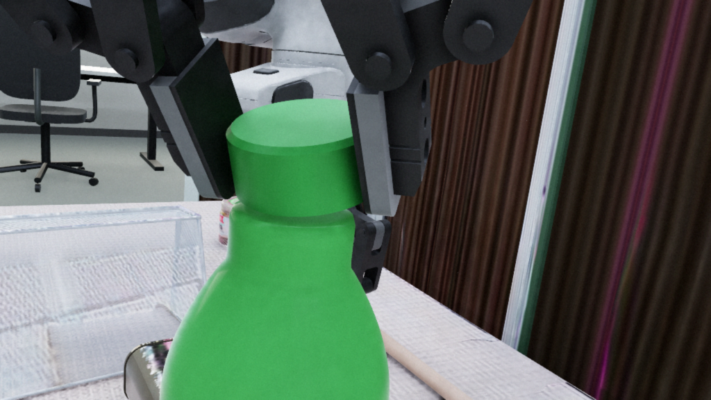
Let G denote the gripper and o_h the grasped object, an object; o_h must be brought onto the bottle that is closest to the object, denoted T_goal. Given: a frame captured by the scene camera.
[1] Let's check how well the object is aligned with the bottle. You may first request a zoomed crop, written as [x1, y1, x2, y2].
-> [180, 20, 450, 290]
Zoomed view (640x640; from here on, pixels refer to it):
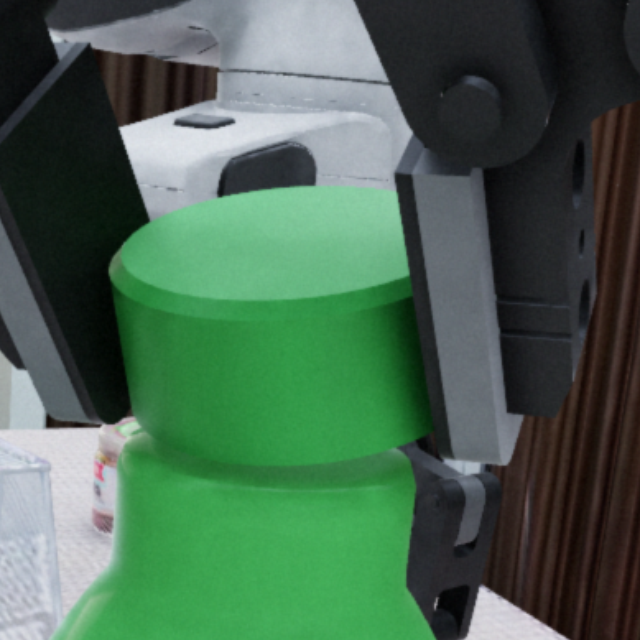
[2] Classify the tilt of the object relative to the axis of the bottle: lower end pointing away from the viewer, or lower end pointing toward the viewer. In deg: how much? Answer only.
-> away, 14°
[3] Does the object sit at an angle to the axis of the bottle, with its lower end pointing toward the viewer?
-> no
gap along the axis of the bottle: 7.8 mm
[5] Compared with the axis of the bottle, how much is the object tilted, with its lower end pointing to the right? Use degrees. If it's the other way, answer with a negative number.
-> +10
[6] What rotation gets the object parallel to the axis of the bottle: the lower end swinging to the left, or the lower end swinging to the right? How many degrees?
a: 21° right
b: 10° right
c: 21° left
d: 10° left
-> d
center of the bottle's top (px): [270, 450]
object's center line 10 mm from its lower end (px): [298, 300]
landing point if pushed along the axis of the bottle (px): [300, 446]
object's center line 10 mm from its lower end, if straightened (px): [314, 295]
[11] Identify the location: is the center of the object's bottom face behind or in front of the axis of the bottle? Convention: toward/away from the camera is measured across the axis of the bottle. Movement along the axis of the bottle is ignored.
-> behind
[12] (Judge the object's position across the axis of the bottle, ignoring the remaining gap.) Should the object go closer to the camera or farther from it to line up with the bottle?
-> Closer
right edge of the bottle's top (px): [415, 463]
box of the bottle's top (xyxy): [123, 415, 412, 493]
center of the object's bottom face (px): [306, 381]
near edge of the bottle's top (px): [264, 492]
